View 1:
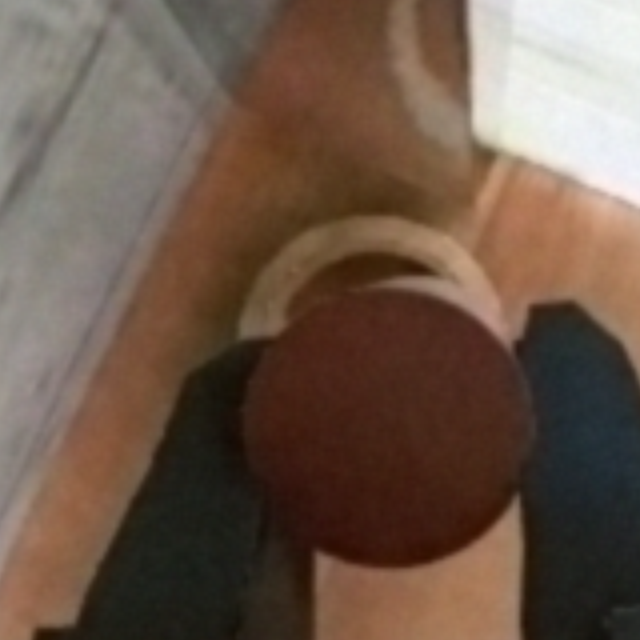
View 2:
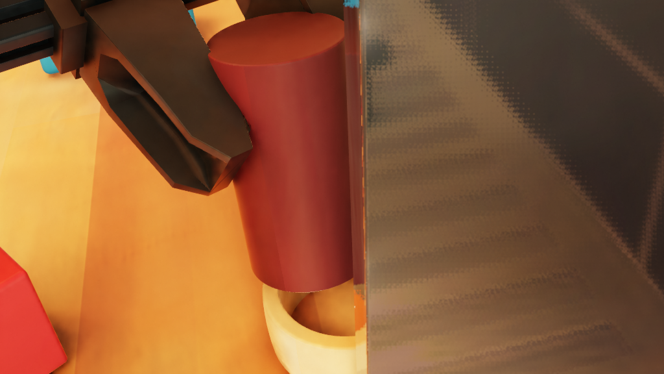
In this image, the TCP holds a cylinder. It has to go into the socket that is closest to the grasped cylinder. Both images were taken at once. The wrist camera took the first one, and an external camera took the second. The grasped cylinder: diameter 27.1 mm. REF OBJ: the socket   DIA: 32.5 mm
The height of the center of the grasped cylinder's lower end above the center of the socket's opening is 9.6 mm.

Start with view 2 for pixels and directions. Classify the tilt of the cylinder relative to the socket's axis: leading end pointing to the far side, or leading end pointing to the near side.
Near side
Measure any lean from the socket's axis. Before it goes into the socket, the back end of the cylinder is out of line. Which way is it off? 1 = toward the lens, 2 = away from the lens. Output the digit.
2
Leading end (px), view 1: [417, 372]
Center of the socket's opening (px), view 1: [371, 348]
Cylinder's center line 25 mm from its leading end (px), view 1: [405, 395]
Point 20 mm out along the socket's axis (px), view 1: [364, 344]
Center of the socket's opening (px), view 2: [349, 279]
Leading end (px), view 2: [311, 254]
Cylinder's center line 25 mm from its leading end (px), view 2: [295, 155]
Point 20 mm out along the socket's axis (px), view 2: [341, 213]
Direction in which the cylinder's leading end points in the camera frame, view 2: [0.12, 0.85, 0.52]
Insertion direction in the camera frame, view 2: [0.10, 0.78, 0.62]
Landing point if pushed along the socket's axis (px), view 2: [316, 284]
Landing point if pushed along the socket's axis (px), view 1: [417, 372]
